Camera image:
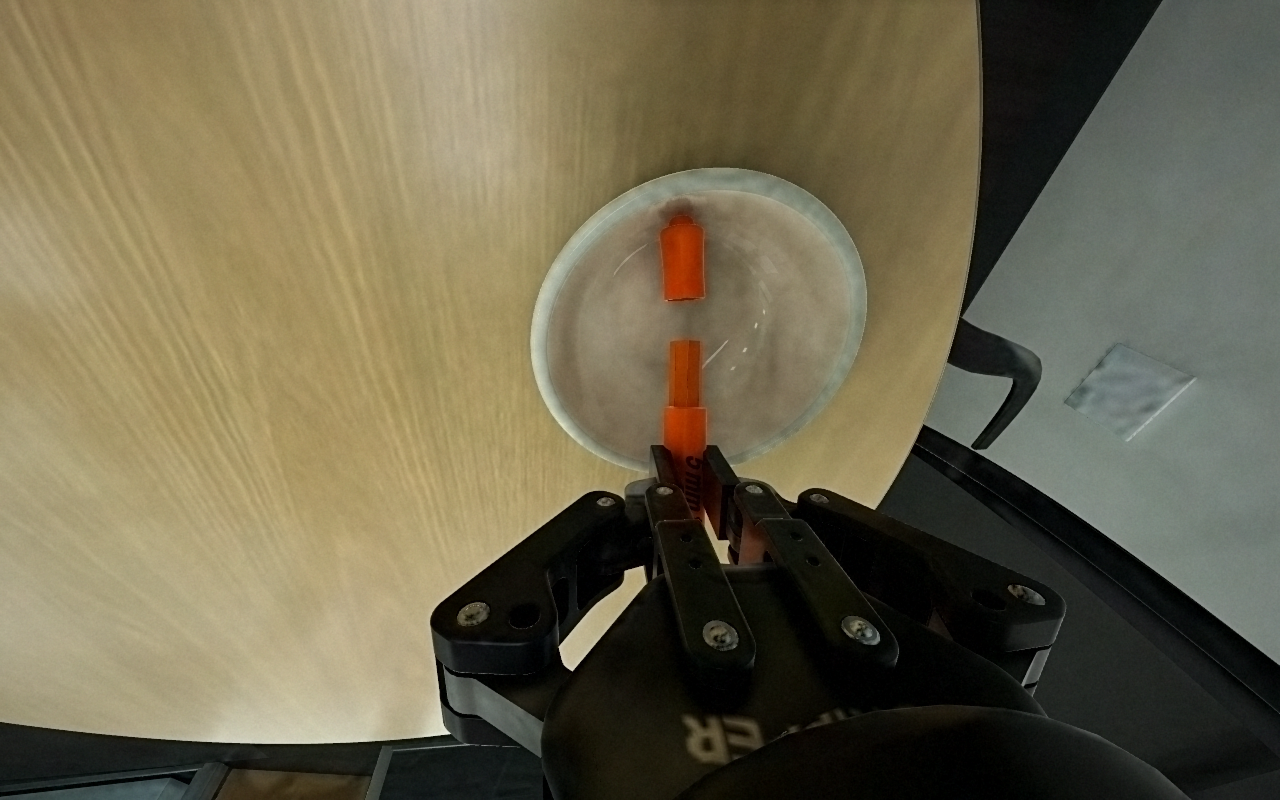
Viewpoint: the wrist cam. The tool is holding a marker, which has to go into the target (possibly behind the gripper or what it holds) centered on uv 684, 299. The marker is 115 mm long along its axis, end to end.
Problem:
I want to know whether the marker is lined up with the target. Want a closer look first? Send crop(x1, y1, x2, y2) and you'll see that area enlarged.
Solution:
crop(570, 280, 760, 470)
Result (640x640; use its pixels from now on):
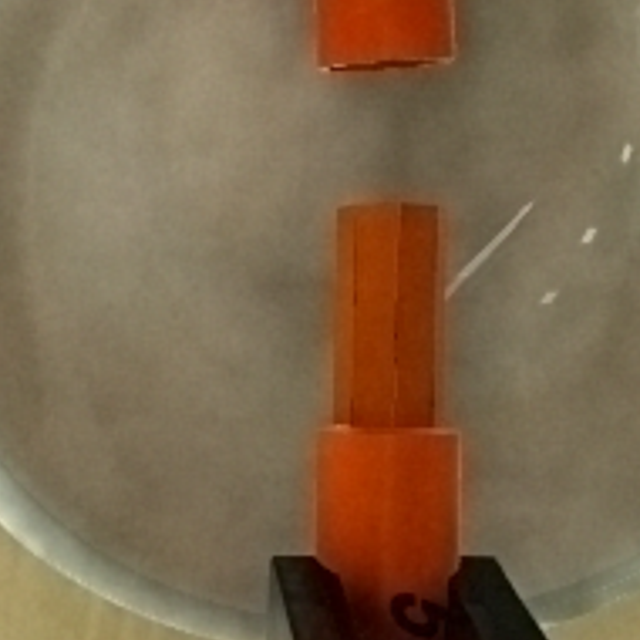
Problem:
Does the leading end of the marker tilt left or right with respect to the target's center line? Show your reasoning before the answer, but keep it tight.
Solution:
Leading end at (392, 208)
50 mm back along its center line: (384, 615)
If it were straight, that would be at (410, 601)
The difference has a component of 25.8 px left
At about 8.0 px/mm, that's 25.8 / 8.0 = 3.2 mm
Its tail end leans asin(3.2 / 50) = 4° that way, so its leading end points right
Answer: right
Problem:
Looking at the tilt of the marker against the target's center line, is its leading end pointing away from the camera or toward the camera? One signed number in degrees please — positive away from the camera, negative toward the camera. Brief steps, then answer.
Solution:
Leading end at (392, 208)
50 mm back along its center line: (384, 615)
If it were straight, that would be at (410, 601)
The difference has a component of 17.2 px toward the camera
At about 2.57 px/mm, that's 17.2 / 2.57 = 6.7 mm
Its tail end leans asin(6.7 / 50) = 8° that way, so its leading end points away from the camera
Answer: 8
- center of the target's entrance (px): (386, 65)
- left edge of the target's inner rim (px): (326, 69)
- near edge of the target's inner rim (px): (385, 61)
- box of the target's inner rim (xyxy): [327, 59, 445, 70]
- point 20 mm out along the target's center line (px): (393, 223)
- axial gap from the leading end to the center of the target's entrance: 17.7 mm
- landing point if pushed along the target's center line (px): (385, 59)
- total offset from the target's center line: 9.9 mm
